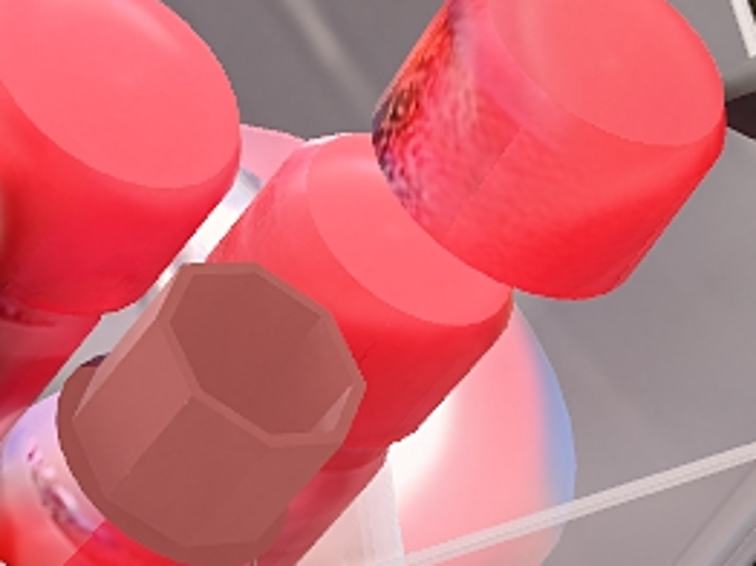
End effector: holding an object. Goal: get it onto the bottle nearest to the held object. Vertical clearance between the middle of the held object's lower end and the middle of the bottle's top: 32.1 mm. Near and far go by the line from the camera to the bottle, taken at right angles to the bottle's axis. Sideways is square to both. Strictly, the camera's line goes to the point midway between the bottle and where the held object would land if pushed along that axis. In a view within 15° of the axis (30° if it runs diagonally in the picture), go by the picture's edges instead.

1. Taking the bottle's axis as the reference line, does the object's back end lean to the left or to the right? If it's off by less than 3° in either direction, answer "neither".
Left
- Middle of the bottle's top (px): (262, 352)
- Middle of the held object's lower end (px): (505, 186)
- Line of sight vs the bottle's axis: 50°
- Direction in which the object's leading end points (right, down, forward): [-0.49, 0.66, 0.57]
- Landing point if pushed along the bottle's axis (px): (332, 385)
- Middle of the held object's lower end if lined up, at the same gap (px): (433, 150)
